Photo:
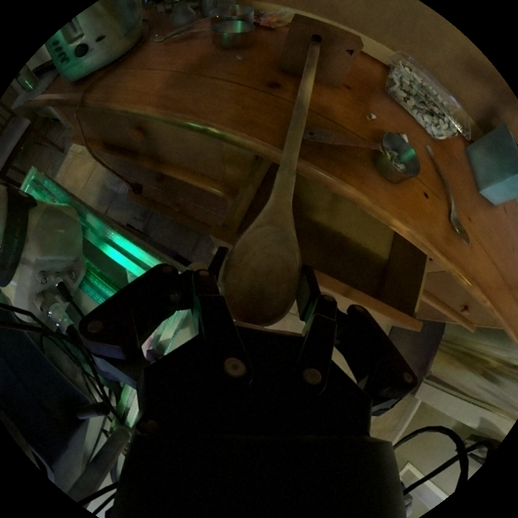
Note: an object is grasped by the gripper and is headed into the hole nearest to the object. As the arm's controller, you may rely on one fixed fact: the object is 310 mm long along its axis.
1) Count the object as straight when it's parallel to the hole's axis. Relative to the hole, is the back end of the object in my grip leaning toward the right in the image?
No
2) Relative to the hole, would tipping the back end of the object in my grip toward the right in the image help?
Yes
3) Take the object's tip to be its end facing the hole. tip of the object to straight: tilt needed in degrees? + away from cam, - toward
+7.5°
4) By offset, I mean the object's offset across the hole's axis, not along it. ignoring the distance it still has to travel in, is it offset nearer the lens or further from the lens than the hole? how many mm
further from the lens, 3.0 mm
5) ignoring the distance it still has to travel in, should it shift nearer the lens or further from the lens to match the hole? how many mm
nearer the lens, 3.0 mm
